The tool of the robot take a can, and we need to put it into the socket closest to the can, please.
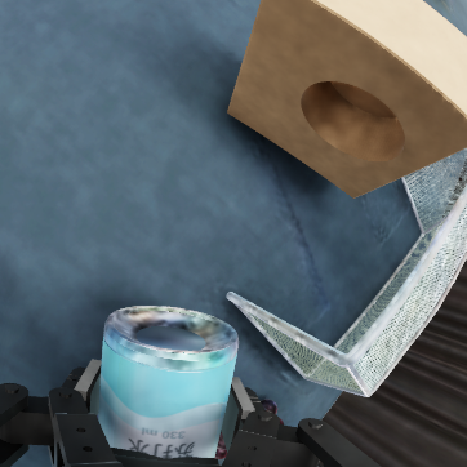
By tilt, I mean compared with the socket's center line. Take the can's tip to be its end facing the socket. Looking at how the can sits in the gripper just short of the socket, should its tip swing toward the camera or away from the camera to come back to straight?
Its tip should swing 15.4° away from the camera.

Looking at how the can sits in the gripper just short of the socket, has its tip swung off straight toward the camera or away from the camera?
Its tip has swung 15.4° toward the camera.

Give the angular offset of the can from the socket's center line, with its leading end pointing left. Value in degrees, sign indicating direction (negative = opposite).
23.5

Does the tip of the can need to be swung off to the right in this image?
Yes.

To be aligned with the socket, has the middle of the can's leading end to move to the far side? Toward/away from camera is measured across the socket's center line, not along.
Yes

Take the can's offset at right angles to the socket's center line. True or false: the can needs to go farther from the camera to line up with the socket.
True

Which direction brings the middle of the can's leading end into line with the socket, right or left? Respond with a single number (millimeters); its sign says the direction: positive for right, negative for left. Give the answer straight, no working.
21

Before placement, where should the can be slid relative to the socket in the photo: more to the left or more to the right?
It should be slid more to the right.

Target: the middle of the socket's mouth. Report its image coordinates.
(351, 124)

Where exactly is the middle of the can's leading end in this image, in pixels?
(172, 325)

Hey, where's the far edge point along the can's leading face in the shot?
(182, 307)

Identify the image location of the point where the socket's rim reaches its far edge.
(335, 147)

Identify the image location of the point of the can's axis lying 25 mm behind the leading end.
(165, 378)

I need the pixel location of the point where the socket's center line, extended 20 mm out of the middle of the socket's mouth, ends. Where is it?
(335, 155)

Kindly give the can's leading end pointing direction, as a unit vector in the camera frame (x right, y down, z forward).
[0.13, -0.99, -0.05]

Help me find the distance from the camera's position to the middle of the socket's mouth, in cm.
18.1 cm

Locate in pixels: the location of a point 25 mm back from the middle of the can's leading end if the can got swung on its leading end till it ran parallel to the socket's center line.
(139, 373)

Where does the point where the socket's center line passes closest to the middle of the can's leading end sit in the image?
(216, 352)

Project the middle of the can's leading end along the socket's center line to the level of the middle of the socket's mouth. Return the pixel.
(316, 98)
